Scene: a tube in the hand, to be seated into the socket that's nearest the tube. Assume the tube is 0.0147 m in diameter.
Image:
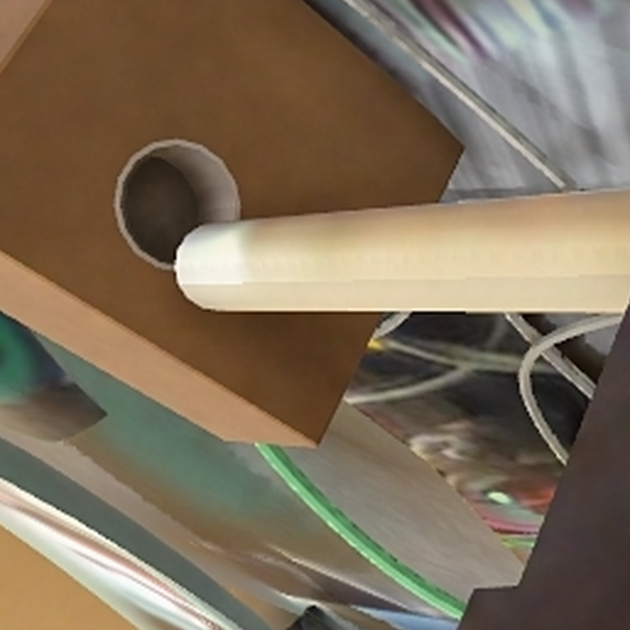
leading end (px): (214, 266)
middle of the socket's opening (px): (179, 205)
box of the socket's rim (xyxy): [121, 145, 234, 265]
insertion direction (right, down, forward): [-0.73, 0.07, 0.68]
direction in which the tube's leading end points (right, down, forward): [-0.74, 0.03, 0.67]
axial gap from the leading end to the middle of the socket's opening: 0.2 cm
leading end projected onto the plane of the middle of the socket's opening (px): (207, 267)
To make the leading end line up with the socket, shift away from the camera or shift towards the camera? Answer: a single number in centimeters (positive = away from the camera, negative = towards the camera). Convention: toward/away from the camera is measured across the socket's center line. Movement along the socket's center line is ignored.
-0.3
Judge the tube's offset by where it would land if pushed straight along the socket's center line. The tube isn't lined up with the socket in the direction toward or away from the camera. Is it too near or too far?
Too far
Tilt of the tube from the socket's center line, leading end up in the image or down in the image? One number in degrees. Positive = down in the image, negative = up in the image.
-2
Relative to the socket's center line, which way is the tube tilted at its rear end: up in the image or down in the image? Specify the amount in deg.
2 degrees down
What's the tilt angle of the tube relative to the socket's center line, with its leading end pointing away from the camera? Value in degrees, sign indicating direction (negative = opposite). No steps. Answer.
-1
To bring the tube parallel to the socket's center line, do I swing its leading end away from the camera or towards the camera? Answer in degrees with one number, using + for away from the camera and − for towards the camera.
1
